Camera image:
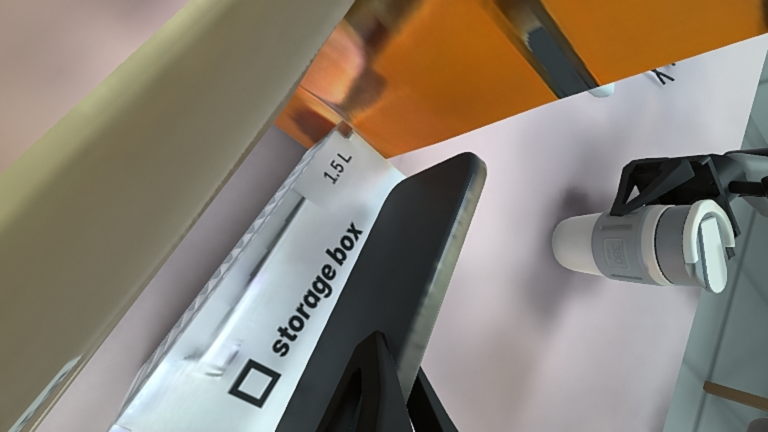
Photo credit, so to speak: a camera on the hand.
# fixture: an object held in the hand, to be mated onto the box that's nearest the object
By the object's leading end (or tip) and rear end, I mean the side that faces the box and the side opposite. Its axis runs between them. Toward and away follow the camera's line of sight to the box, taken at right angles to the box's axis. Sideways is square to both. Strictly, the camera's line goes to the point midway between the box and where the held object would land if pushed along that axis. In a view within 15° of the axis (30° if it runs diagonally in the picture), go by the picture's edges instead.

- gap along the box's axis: 29 mm
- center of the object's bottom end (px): (339, 312)
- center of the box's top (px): (311, 299)
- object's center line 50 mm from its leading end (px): (385, 321)
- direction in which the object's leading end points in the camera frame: [-0.49, 0.16, 0.86]
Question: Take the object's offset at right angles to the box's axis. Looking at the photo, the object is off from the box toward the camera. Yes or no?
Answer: No
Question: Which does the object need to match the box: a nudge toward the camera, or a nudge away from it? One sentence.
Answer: It needs a nudge toward the camera.
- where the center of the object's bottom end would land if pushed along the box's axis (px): (324, 303)
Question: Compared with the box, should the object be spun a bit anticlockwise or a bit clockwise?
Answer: clockwise
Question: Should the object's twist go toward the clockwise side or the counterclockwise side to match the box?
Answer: clockwise
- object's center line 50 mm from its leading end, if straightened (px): (378, 335)
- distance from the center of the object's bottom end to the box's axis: 9 mm
